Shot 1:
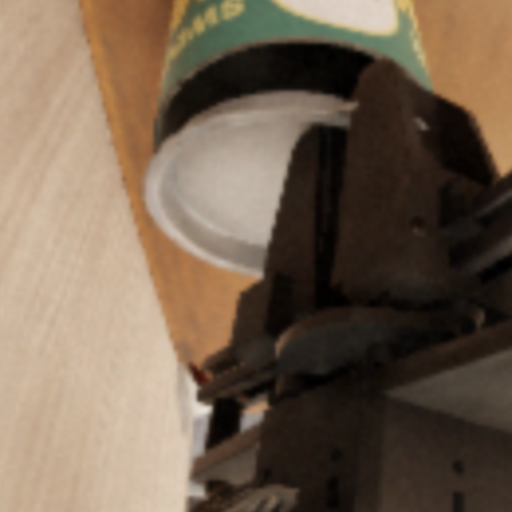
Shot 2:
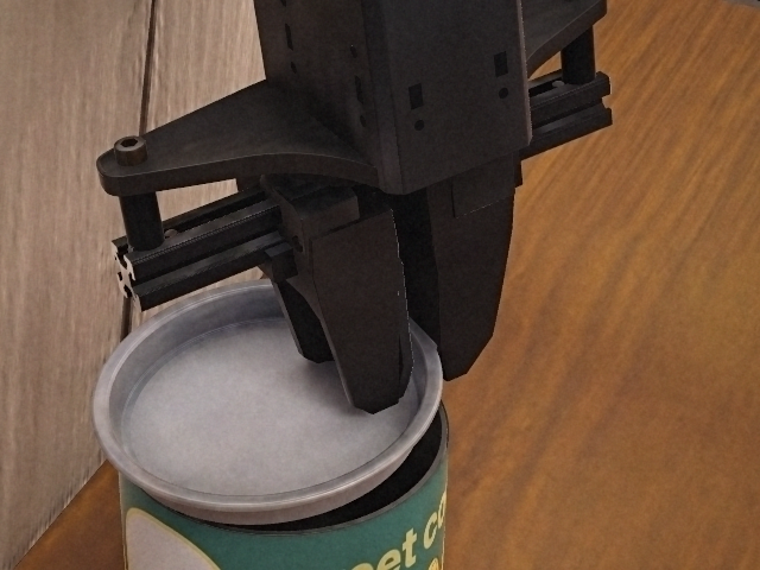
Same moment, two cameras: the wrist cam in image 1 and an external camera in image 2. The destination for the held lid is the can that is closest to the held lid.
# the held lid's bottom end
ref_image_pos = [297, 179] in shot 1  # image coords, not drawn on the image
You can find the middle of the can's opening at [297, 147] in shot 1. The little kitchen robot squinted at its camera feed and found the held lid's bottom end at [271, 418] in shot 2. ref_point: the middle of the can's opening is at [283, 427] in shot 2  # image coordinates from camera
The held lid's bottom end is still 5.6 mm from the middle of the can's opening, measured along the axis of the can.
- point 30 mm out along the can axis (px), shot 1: [301, 257]
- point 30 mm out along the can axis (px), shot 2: [281, 303]
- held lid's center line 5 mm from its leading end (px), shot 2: [268, 398]
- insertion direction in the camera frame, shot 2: [-0.02, 0.81, 0.58]
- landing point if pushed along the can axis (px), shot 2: [271, 440]
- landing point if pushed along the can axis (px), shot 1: [296, 160]

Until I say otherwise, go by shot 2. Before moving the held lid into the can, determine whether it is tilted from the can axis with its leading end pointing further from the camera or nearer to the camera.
further

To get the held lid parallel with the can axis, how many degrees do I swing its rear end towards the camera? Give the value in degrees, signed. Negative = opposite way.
-2

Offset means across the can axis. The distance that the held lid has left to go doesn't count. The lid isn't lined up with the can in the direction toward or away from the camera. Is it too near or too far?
Too near

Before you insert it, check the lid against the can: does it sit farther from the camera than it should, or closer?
Closer

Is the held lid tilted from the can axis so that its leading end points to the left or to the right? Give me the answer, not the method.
right

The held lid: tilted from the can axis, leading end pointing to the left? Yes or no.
no

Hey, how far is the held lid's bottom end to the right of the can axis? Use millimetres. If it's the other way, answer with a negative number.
-2.3
